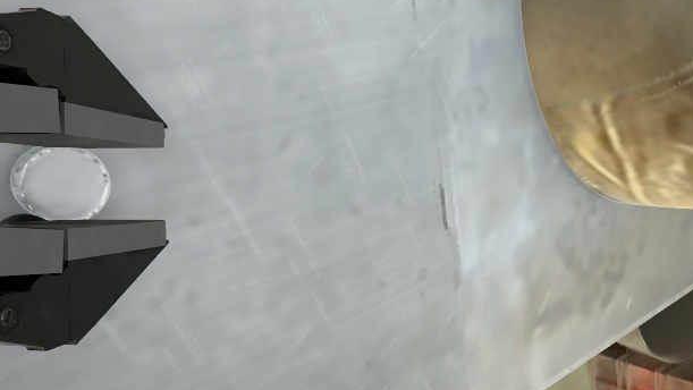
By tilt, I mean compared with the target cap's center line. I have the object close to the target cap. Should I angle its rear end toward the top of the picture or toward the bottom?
Bottom
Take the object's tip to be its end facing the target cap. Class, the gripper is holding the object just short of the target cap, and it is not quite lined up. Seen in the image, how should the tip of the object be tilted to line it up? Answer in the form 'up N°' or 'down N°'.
up 6°
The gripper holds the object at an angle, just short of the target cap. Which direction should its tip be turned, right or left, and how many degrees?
Left, 17 degrees
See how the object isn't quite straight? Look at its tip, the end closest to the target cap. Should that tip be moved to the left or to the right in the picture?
Left
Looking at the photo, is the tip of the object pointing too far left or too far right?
It's pointing too far right.
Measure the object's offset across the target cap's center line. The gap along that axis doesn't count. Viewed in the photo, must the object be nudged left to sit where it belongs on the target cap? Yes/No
Yes
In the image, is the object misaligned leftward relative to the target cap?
No
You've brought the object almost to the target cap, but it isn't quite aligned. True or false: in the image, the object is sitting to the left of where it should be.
False
